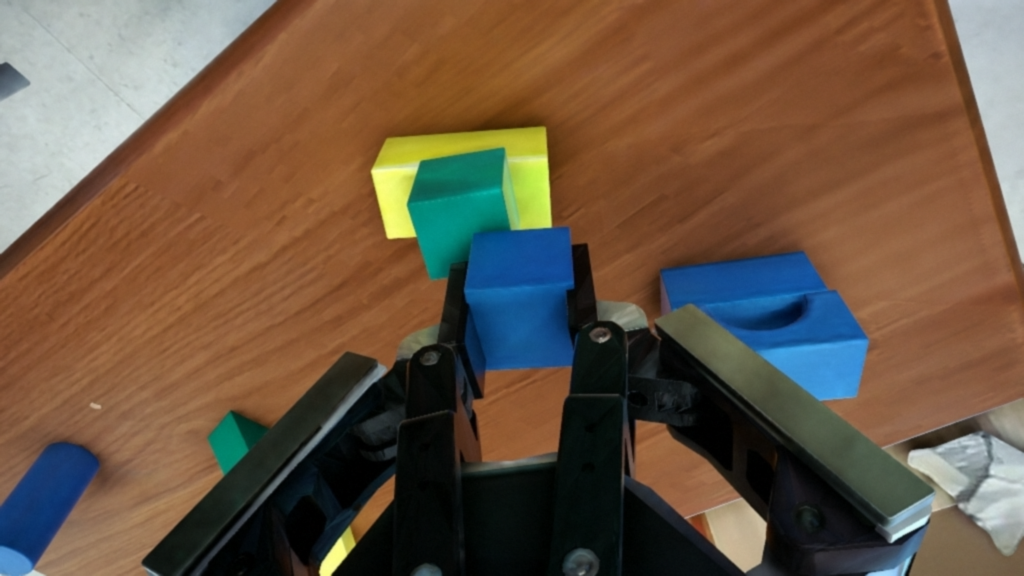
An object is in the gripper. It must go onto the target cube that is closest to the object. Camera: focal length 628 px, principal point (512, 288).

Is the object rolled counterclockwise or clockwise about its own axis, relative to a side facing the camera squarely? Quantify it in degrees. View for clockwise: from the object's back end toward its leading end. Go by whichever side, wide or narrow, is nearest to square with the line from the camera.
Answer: counterclockwise, 6 degrees
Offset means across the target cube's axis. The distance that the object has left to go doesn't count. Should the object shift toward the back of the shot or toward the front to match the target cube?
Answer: Toward the front
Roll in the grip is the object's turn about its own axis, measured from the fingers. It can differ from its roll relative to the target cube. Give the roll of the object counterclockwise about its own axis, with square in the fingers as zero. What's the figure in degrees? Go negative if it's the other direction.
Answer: -6
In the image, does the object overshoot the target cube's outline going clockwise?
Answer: Yes.
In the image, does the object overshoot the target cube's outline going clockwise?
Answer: Yes.
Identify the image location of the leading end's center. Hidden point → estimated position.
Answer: (525, 269)
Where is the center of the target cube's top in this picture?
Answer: (464, 237)
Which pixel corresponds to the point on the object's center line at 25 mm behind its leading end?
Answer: (524, 321)
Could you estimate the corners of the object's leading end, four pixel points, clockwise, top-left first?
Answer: (472, 232), (569, 225), (574, 304), (485, 309)
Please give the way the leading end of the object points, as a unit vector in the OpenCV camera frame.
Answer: [0.03, -0.60, 0.80]
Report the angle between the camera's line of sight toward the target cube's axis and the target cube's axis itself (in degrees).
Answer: 33 degrees
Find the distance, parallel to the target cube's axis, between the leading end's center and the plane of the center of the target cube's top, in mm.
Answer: 3.0 mm
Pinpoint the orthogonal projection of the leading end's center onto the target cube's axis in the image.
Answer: (463, 242)
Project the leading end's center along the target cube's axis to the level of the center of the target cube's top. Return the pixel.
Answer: (525, 264)
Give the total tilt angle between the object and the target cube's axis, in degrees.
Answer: 1 degree
